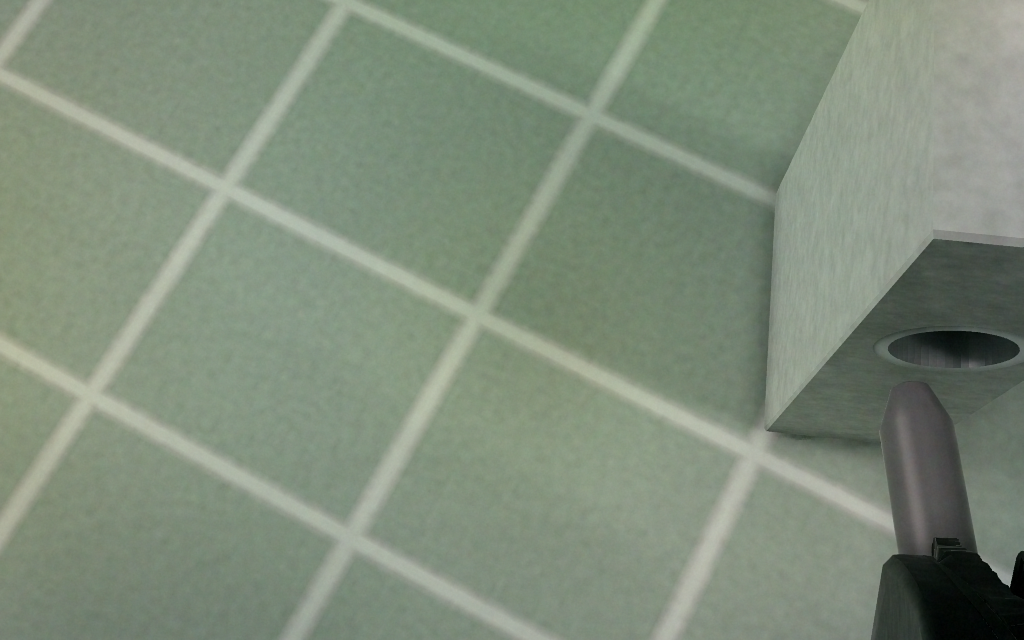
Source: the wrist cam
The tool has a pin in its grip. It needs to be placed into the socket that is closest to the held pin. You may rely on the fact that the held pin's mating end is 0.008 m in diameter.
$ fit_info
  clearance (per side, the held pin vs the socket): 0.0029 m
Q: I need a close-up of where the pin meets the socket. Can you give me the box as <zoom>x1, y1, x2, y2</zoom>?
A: <zoom>664, 280, 1024, 640</zoom>
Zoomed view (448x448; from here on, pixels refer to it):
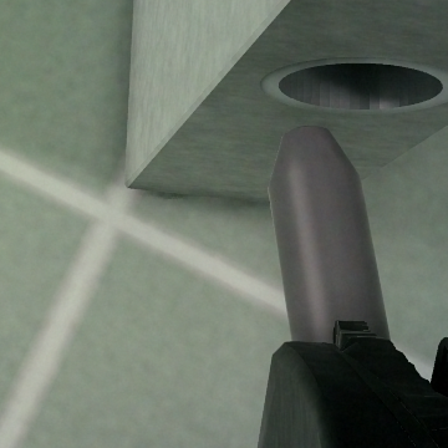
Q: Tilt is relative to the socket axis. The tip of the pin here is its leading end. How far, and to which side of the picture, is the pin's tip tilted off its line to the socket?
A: 9° to the left
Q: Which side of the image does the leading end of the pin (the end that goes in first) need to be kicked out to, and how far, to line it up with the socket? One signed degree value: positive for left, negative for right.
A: -9°
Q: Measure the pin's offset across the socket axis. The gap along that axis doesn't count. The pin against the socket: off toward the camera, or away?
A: away
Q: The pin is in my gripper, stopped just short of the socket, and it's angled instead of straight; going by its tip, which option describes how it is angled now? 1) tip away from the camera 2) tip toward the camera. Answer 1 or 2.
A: 1
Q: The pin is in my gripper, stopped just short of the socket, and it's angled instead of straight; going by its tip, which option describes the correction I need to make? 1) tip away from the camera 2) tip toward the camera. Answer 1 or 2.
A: 2
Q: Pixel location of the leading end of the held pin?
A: (305, 132)
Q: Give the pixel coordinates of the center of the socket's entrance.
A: (359, 87)
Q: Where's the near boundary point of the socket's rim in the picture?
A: (360, 63)
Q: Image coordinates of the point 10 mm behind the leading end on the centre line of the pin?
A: (323, 237)
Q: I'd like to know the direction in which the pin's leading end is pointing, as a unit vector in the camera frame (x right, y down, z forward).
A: [-0.01, -0.90, 0.43]
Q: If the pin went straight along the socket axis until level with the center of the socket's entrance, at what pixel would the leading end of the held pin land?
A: (305, 93)
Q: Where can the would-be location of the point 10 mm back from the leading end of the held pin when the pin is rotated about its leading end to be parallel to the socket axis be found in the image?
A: (304, 240)
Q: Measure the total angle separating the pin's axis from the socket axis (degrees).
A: 10
